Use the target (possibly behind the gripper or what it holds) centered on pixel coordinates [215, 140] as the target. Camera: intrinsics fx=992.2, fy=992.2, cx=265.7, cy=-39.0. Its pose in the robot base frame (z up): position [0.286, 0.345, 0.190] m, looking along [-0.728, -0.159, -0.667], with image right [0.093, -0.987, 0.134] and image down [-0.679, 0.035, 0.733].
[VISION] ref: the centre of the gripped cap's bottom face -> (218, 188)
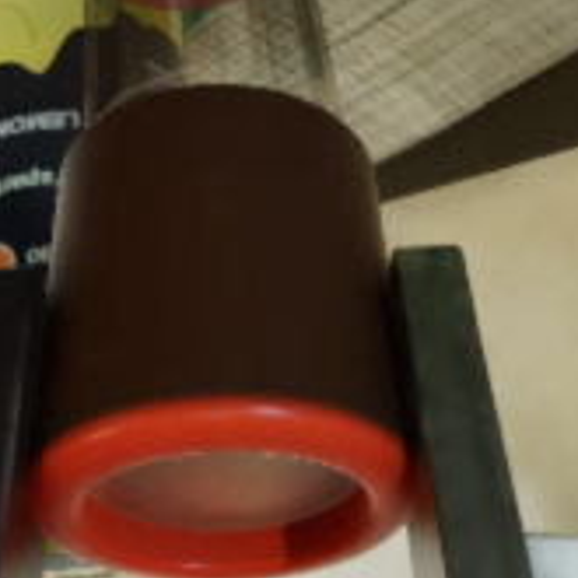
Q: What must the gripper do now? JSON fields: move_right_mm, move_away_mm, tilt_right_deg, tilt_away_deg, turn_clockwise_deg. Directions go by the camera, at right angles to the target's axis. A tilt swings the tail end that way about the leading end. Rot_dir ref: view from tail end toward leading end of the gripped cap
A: {"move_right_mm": 0.2, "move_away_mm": 0.2, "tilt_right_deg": 6, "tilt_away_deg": 7, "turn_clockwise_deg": 0}
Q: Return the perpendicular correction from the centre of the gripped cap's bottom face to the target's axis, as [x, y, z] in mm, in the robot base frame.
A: [-0.2, -0.3, 0.0]
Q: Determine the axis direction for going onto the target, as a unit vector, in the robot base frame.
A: [0.00, 0.00, -1.00]
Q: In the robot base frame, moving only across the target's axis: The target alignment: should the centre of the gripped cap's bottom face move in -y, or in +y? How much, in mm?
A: -y, 0.3 mm
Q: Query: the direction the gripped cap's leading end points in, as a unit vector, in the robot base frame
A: [-0.11, -0.11, -0.99]
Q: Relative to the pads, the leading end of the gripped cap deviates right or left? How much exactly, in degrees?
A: right, 1°
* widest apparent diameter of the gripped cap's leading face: 313 px
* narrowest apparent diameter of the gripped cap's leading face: 194 px
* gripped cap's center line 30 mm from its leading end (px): (217, 436)
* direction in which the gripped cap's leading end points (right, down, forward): [-0.03, -0.65, 0.76]
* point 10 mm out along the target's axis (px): (223, 211)
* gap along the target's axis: 7.1 mm
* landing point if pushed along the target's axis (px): (212, 139)
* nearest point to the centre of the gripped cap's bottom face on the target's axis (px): (220, 189)
